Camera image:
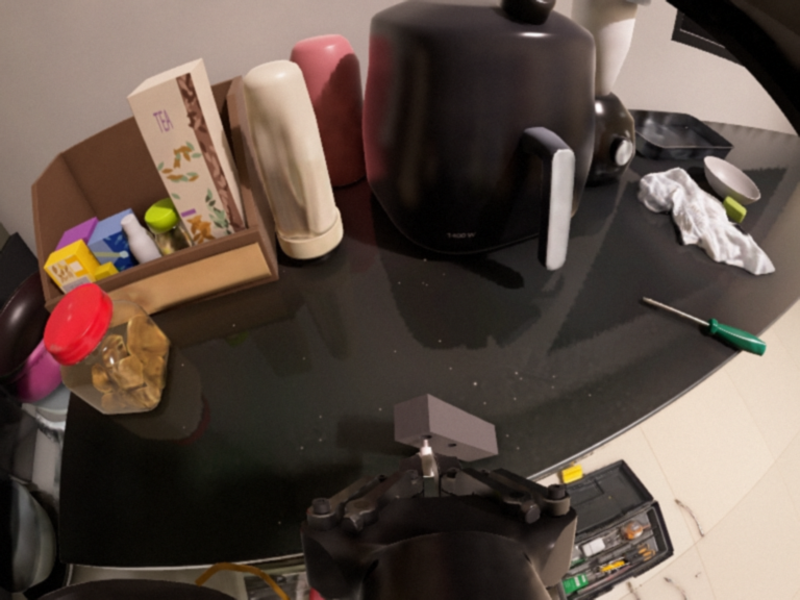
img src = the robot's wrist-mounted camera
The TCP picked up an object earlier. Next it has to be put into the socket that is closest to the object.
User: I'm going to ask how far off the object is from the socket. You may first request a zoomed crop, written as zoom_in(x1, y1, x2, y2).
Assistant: zoom_in(370, 400, 480, 510)
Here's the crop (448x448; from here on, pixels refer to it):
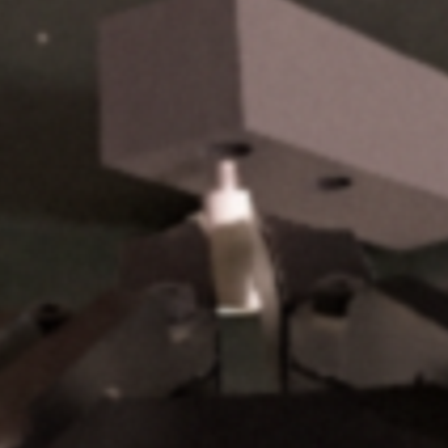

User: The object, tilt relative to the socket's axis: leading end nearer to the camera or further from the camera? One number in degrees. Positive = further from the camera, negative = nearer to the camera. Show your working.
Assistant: If it were straight, the object would be seen about 73° from end-on
It's seen about 82° from end-on
Its back end leans 82 - 73 = 9° further from the camera, so its leading end points nearer to the camera
Answer: -9

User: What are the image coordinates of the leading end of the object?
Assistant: (224, 160)

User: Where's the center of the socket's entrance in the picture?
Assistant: (225, 150)

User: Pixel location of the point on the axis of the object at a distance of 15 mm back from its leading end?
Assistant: (228, 256)

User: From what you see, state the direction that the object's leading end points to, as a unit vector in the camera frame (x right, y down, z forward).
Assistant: [-0.03, -0.87, 0.50]

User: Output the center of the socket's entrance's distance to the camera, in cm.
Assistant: 23.4 cm

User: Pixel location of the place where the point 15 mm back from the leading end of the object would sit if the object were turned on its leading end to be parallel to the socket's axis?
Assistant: (228, 253)

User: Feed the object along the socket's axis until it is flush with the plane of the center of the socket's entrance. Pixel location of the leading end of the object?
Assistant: (223, 151)
